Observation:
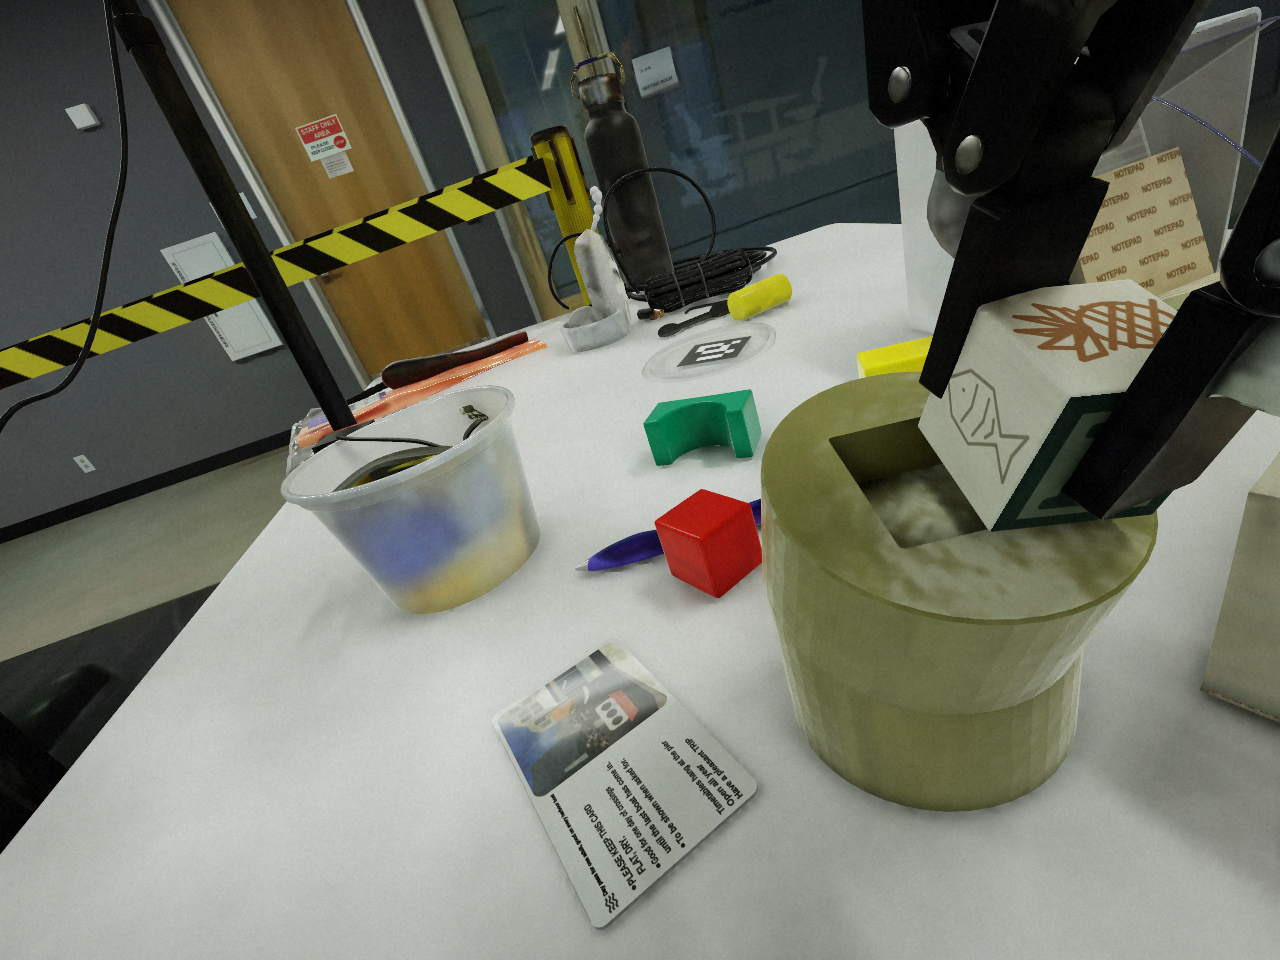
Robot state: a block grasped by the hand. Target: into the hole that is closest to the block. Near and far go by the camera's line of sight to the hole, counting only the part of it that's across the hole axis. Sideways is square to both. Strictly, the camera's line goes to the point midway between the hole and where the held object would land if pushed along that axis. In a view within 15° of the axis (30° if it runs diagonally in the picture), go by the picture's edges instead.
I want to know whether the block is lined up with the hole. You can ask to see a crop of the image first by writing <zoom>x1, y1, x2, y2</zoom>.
<zoom>500, 0, 1280, 780</zoom>
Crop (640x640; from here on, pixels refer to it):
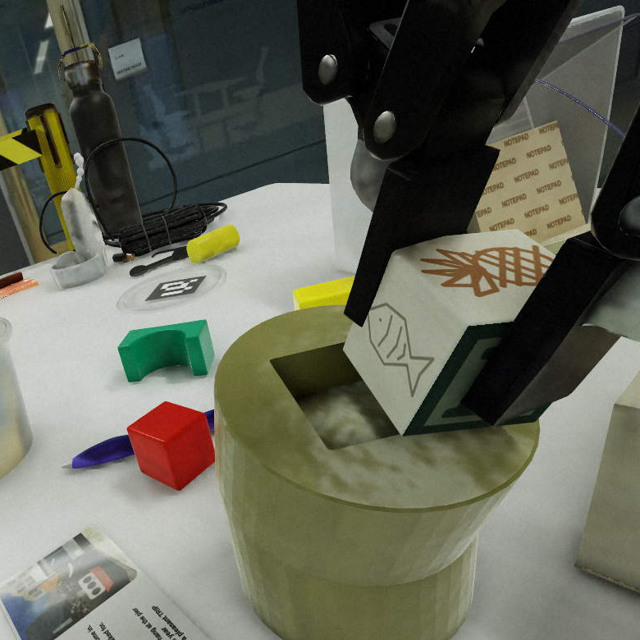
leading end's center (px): [429, 383]
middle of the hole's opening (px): [360, 385]
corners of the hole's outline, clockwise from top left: [268, 359], [385, 332], [472, 417], [329, 451]
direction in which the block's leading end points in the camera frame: [0.06, 0.70, 0.71]
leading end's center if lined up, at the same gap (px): [365, 367]
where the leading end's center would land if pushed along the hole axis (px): [421, 402]

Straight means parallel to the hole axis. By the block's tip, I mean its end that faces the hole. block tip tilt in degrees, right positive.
-5

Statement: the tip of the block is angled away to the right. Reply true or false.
false

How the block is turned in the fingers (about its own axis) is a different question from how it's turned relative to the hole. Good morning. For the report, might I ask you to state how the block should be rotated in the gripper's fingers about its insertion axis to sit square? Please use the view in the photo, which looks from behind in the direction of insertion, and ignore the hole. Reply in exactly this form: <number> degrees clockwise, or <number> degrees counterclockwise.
15 degrees counterclockwise

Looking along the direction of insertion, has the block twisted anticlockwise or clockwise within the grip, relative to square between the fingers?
clockwise

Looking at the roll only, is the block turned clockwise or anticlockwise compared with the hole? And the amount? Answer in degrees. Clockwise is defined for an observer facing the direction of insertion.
clockwise, 5 degrees

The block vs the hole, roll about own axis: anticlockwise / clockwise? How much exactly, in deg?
clockwise, 5 degrees

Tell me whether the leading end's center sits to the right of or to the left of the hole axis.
right

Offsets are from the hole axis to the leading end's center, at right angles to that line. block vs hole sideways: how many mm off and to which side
14.4 mm, right
